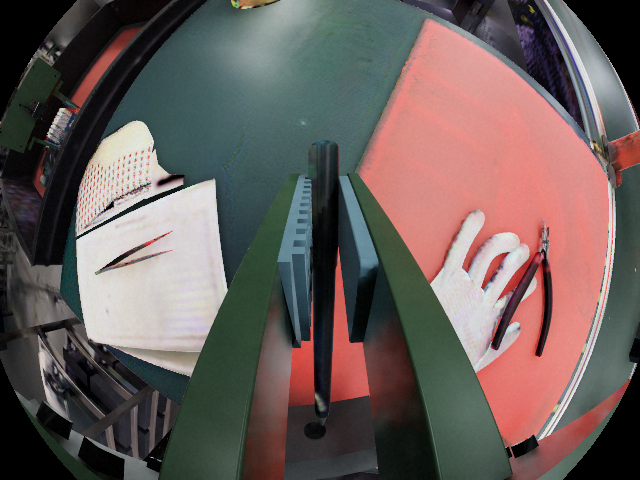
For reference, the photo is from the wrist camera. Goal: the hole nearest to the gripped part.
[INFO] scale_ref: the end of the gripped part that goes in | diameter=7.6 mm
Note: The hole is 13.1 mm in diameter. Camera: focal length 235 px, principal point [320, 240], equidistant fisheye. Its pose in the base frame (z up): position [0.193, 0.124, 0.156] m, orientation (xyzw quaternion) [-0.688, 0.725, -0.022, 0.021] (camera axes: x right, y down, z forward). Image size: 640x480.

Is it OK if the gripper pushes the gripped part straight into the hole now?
Not yet. Shift the gripped part 4.2 mm left and 2.6 mm toward the camera. Then slide it straight in.

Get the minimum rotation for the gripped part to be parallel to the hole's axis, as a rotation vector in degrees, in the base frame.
[0, 1, 0]

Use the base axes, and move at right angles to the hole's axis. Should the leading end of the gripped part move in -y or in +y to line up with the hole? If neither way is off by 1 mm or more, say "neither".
+y

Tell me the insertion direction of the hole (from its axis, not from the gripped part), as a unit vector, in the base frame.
[-0.95, 0.05, -0.30]
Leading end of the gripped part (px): [322, 424]
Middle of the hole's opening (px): [314, 430]
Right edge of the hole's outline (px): [326, 430]
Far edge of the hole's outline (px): [314, 421]
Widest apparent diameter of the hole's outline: 23 px
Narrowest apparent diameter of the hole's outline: 17 px
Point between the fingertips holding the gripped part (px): [323, 207]
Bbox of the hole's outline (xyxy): [303, 421, 325, 439]
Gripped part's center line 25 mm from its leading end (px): [322, 402]
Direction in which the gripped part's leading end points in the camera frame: [0.00, 0.97, 0.26]
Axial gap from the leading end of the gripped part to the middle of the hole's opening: 2.7 mm
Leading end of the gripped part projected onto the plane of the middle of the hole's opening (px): [322, 426]
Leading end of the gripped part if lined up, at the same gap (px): [314, 428]
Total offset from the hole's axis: 4.9 mm
